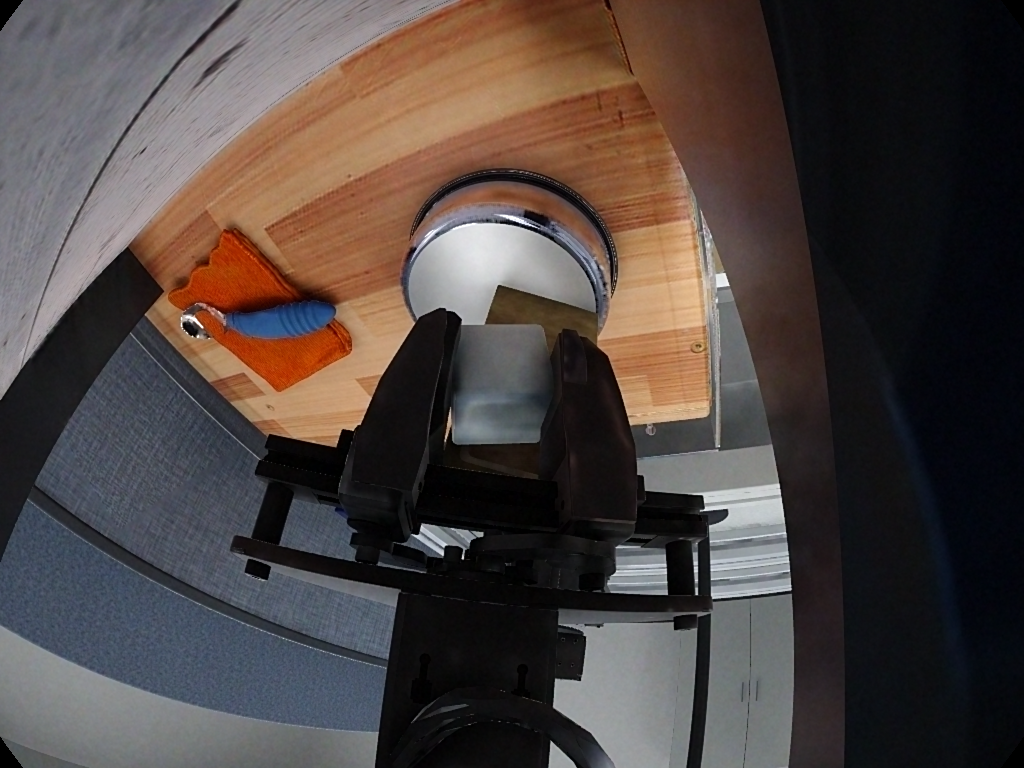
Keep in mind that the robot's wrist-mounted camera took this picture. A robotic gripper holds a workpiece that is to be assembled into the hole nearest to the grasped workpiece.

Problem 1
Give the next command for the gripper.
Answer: Swing the workpiece's tail end 5° to the right, pivoting on its leading end. Turn it 17° clockwise, as seen from its tail end. Move the workpiece 10.3 mm to the right. Then guide it straight in.

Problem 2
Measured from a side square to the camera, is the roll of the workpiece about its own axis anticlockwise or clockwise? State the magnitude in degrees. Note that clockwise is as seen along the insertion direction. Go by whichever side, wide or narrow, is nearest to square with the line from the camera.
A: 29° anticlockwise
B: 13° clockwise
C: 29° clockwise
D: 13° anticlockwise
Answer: D

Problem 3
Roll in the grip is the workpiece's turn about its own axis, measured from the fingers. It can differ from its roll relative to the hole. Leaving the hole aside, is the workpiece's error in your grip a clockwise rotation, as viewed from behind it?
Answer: No

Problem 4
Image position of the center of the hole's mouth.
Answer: (522, 429)

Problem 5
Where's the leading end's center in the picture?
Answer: (492, 410)

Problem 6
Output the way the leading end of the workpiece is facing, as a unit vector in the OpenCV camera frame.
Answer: [-0.13, 0.60, 0.79]

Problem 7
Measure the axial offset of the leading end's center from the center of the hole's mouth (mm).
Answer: 2.2 mm

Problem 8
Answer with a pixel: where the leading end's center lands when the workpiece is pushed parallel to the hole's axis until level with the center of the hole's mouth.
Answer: (491, 414)

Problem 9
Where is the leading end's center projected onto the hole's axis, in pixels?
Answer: (524, 425)
